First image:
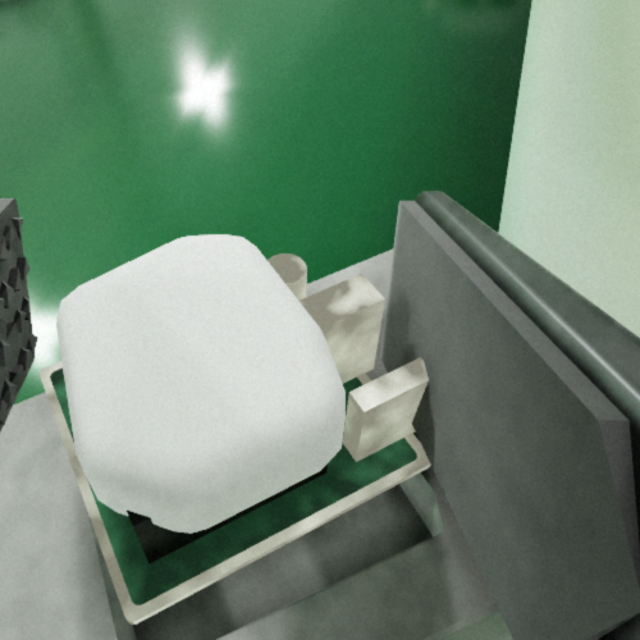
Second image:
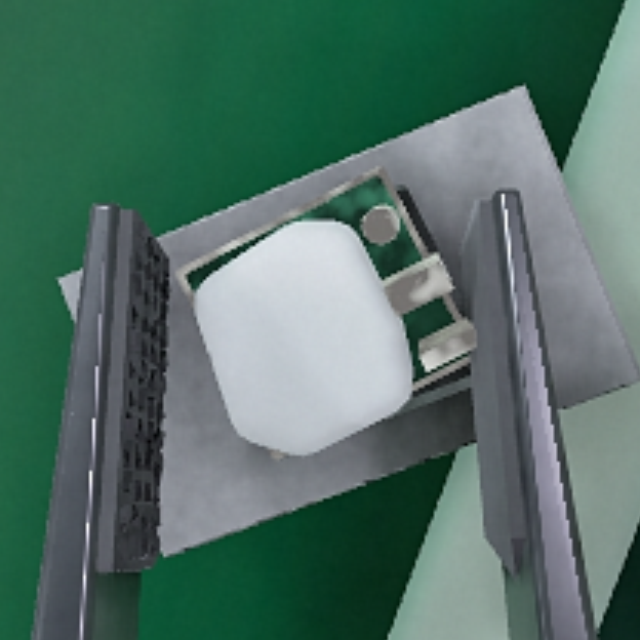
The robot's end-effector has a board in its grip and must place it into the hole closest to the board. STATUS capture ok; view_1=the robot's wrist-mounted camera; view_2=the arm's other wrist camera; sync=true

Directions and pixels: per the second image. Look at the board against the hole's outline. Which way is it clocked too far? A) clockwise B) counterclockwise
B
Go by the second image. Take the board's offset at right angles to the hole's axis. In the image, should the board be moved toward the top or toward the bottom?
Bottom
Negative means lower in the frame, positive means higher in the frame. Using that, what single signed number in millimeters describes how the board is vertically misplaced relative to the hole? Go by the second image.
+2.9 mm
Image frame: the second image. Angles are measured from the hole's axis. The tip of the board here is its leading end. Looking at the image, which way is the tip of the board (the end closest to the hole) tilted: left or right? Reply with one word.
left
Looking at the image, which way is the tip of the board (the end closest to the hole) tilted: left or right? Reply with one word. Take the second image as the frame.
left
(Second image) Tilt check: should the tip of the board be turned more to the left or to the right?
right
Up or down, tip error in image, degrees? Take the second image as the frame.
Up 3.0°
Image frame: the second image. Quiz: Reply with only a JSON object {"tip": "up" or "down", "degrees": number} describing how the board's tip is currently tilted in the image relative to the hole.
{"tip": "up", "degrees": 3.0}
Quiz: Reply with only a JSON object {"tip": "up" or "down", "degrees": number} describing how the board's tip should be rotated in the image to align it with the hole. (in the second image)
{"tip": "down", "degrees": 3.0}
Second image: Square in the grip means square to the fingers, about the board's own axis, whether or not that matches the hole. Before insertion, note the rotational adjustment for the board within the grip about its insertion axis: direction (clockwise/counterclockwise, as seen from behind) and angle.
Clockwise, 25.4°
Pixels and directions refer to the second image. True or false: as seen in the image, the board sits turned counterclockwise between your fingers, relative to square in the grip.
True
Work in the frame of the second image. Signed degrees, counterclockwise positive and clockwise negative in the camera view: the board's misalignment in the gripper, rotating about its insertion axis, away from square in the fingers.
25.4°
